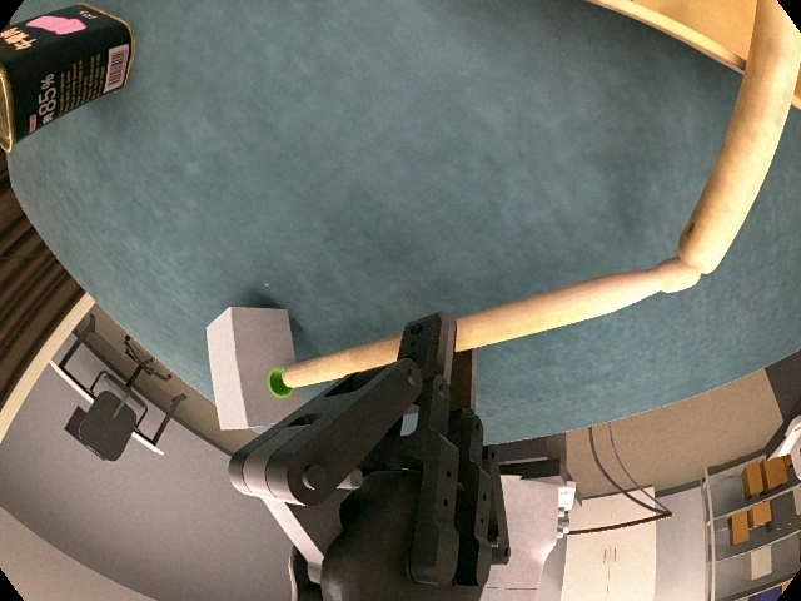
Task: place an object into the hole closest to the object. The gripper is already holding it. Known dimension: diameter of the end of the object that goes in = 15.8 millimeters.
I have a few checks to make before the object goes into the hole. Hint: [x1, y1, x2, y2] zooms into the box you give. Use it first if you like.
[230, 310, 360, 440]
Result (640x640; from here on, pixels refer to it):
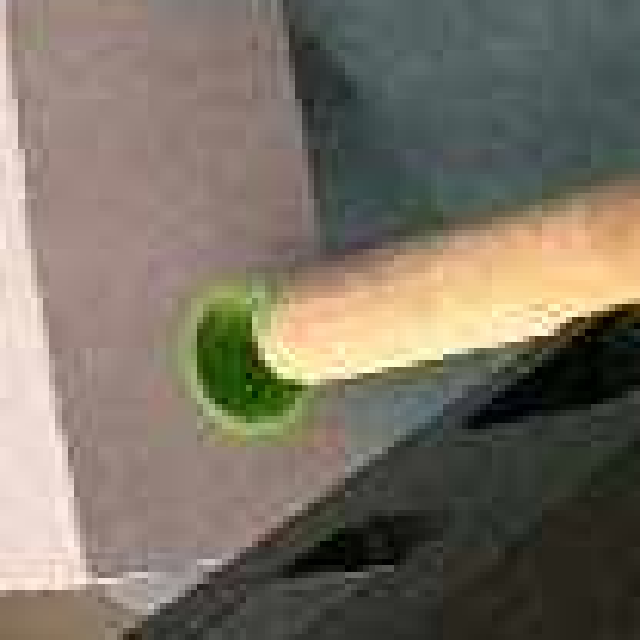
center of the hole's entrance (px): [250, 356]
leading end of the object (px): [288, 330]
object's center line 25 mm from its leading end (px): [398, 307]
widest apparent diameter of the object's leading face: 99 px
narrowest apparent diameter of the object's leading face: 77 px
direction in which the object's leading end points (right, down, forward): [-0.81, 0.28, 0.52]
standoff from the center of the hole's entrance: 2.5 mm
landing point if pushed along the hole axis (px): [279, 333]
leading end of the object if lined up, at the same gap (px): [259, 354]

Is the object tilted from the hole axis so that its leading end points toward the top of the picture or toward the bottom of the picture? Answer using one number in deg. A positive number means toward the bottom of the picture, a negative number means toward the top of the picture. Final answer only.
-3

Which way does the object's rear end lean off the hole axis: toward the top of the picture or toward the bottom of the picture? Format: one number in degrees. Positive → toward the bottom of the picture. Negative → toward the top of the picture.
3

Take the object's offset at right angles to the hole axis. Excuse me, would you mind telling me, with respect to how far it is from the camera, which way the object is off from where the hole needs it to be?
Too far from the camera

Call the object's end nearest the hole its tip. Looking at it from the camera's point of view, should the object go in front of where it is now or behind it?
front

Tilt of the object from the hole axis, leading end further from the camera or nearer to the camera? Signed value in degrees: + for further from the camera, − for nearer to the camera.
-4

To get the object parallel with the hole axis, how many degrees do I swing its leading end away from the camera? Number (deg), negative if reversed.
4
